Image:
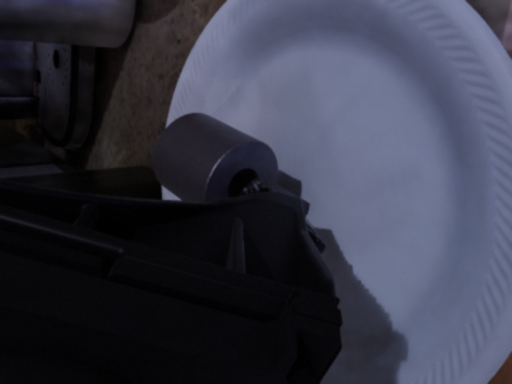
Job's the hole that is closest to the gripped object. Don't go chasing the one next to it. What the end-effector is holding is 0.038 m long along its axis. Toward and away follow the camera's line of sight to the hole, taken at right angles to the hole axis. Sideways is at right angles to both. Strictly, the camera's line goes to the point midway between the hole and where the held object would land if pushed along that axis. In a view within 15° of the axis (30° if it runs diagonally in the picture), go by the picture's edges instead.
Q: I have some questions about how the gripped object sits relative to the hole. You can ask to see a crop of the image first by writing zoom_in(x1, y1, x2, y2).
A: zoom_in(200, 140, 300, 240)
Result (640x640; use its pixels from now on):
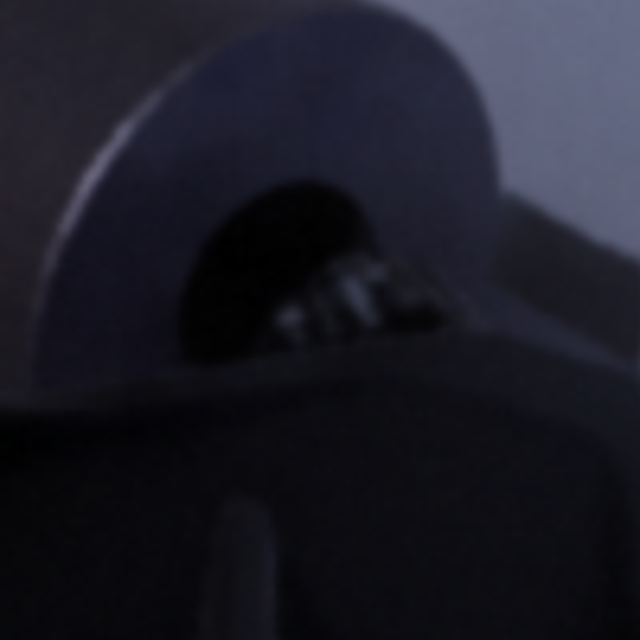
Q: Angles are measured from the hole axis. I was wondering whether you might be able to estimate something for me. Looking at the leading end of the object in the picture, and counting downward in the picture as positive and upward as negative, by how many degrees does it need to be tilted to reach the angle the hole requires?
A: +13°
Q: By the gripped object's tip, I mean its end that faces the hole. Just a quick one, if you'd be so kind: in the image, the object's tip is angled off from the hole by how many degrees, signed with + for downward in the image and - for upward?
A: -13°
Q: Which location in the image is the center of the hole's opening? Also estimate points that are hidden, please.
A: (280, 297)
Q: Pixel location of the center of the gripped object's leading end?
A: (338, 337)
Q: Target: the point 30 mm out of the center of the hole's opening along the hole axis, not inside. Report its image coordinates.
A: (604, 495)
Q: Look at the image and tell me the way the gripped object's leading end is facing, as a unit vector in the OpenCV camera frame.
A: [-0.55, -0.60, 0.58]
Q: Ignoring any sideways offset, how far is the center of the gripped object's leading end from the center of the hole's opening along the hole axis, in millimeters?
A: 6.1 mm
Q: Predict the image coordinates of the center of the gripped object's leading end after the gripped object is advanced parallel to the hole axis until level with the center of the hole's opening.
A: (278, 300)
